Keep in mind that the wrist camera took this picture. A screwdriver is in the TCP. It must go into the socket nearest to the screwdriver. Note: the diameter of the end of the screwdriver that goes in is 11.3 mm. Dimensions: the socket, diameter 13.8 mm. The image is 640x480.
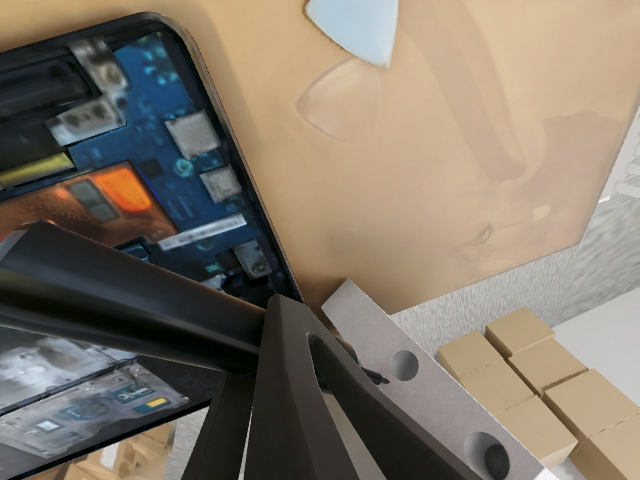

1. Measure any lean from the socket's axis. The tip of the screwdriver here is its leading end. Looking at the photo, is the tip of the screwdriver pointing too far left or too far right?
It's pointing too far right.

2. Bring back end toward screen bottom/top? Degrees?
Toward screen top, 5.3°

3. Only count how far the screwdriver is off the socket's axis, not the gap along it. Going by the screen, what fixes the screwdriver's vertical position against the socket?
Bring it higher

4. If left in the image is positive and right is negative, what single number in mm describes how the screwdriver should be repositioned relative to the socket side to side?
-7 mm

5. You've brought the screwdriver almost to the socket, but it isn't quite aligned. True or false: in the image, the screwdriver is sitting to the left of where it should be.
True

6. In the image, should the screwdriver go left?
No
